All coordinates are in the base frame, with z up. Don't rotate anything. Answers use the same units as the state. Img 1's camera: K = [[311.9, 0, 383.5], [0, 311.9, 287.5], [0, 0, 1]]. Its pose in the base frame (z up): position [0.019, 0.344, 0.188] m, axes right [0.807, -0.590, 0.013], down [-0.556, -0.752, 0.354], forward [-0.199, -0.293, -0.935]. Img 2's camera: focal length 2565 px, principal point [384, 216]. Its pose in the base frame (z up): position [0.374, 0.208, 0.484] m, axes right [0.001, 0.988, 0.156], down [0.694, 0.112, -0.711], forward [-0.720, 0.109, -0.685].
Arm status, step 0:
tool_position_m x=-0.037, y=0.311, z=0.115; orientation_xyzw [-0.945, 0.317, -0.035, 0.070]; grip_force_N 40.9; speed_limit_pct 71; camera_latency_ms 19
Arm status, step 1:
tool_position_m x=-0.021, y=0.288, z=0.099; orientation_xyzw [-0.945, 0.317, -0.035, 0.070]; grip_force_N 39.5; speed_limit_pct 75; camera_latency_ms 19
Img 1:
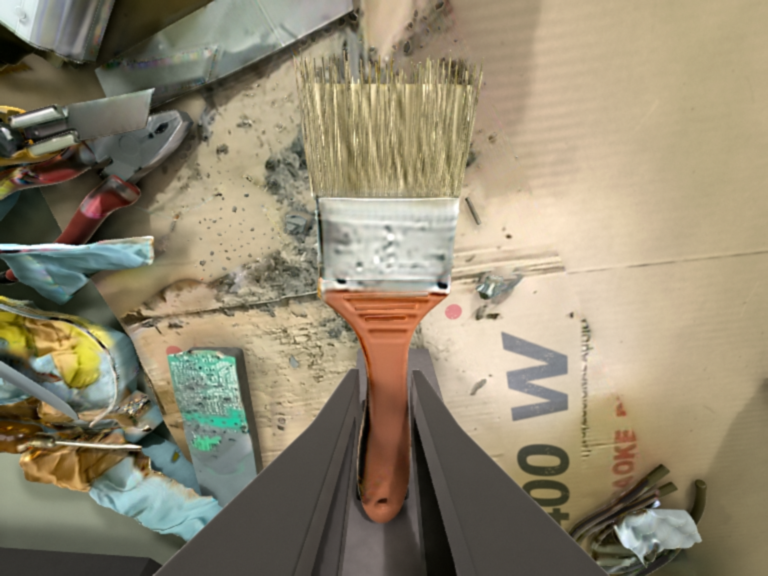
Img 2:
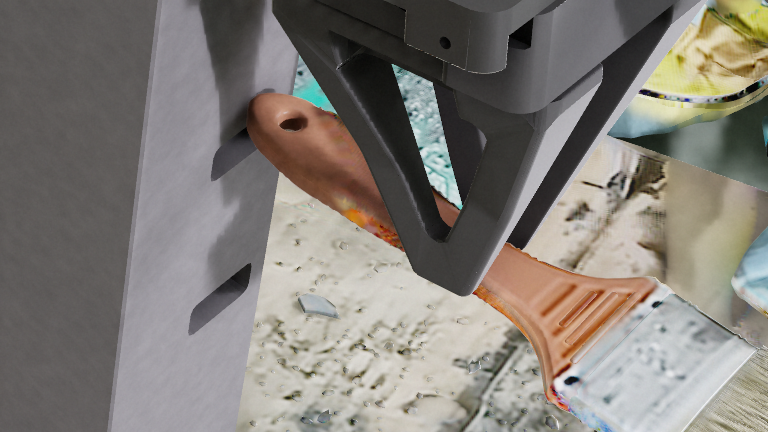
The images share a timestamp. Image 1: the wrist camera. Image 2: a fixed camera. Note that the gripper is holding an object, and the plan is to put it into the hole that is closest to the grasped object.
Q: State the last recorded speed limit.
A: 75%
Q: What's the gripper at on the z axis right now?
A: 0.099
